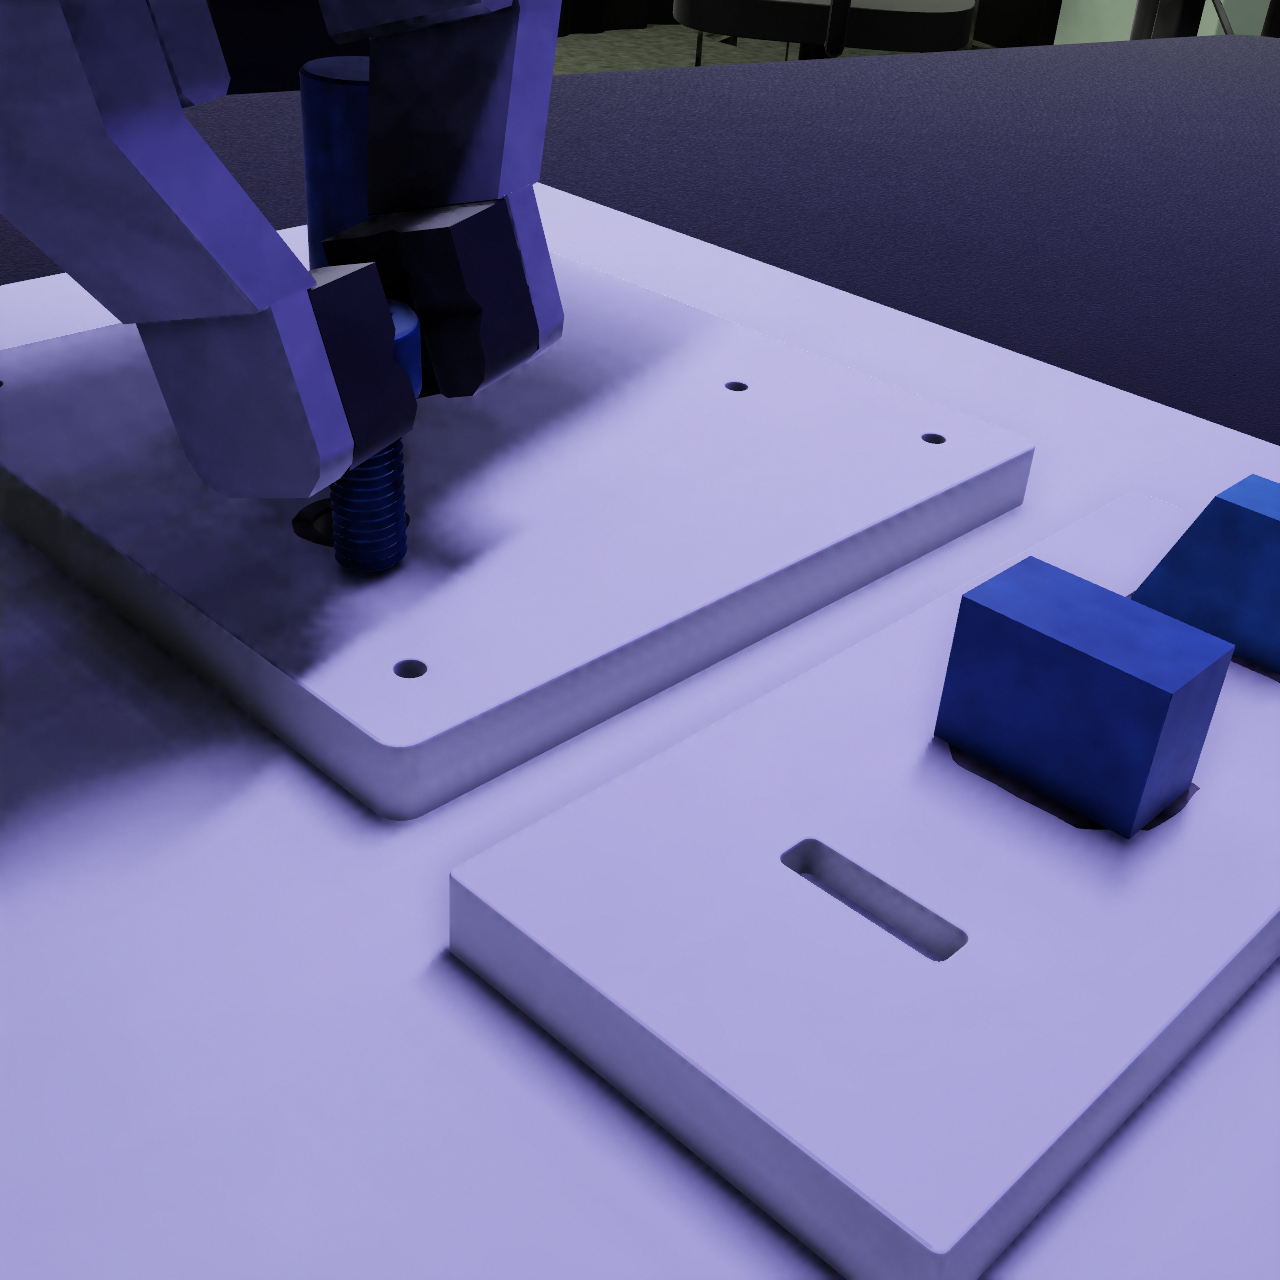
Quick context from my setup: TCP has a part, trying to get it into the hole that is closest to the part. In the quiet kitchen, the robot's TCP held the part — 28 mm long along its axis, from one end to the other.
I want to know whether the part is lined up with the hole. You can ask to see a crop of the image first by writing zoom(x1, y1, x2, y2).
zoom(280, 410, 550, 680)
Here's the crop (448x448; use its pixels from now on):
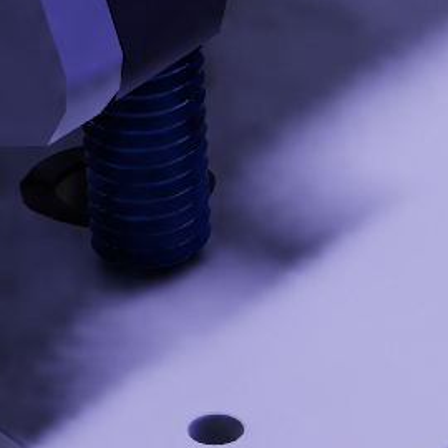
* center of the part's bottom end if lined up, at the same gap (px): (117, 175)
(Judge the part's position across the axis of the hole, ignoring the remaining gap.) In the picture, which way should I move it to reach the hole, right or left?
left
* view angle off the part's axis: 58 degrees
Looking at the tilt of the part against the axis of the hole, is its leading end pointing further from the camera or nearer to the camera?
further
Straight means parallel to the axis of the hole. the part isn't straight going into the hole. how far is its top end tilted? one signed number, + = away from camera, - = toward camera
-3°
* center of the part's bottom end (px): (151, 239)
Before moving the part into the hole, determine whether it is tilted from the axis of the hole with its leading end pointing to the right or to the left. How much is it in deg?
1 degree right
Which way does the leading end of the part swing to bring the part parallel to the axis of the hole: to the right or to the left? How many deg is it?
1 degree left
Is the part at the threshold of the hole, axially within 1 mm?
yes
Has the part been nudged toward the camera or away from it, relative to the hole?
Toward it
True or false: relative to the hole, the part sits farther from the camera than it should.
False
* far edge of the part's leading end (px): (150, 207)
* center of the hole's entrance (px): (118, 183)
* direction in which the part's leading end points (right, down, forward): [-0.05, 0.81, 0.58]
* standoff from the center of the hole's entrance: 0.6 mm
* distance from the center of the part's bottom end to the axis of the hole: 9.5 mm
